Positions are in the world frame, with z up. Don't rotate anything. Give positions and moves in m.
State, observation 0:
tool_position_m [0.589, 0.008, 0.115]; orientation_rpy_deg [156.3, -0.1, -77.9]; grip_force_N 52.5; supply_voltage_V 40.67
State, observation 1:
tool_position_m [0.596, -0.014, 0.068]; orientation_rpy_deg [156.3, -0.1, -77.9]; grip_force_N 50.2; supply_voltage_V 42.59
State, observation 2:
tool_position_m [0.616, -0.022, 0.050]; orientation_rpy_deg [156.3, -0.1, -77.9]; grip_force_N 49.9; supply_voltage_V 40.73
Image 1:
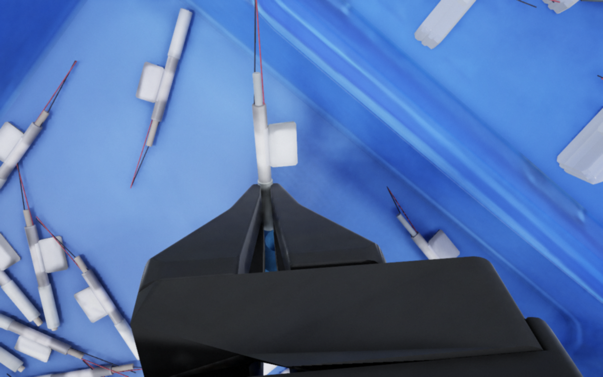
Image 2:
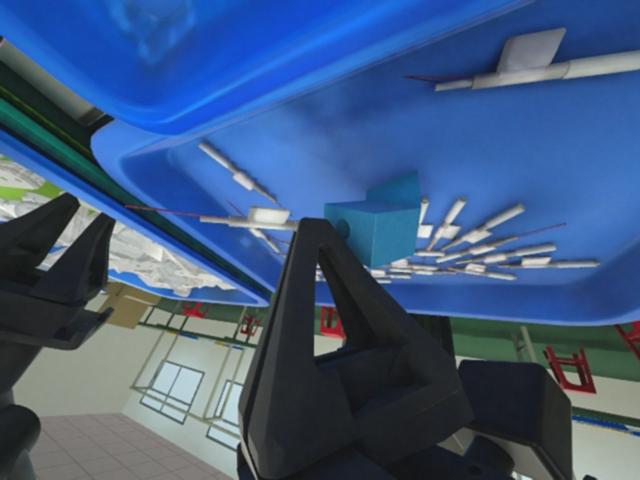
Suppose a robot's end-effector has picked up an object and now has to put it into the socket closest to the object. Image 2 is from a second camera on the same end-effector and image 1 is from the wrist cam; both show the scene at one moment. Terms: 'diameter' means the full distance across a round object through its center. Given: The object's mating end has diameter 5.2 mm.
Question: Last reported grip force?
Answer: 49.9 N
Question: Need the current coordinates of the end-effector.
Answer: [0.616, -0.022, 0.050]
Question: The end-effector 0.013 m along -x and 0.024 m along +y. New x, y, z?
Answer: [0.603, 0.002, 0.050]
